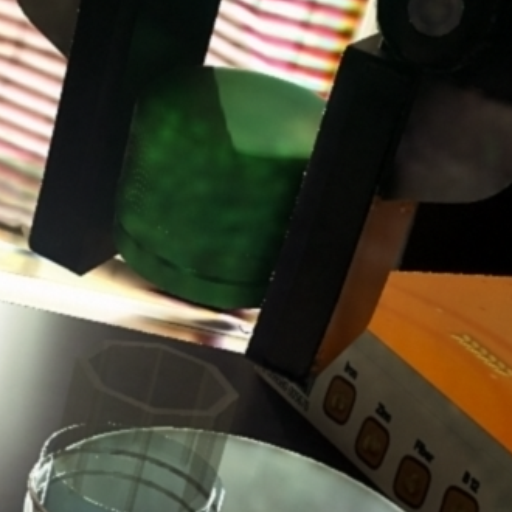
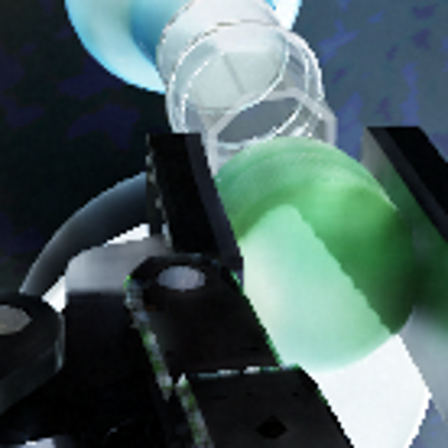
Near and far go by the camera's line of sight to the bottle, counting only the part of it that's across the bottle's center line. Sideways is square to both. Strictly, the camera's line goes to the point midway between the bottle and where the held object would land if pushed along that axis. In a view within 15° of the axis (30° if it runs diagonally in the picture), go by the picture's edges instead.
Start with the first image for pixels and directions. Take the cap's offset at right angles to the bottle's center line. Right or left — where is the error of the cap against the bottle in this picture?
Right

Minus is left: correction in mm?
-2.8 mm

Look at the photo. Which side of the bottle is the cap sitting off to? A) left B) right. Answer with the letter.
B

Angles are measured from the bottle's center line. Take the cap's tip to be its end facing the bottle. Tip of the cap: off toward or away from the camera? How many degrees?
Away, 13°
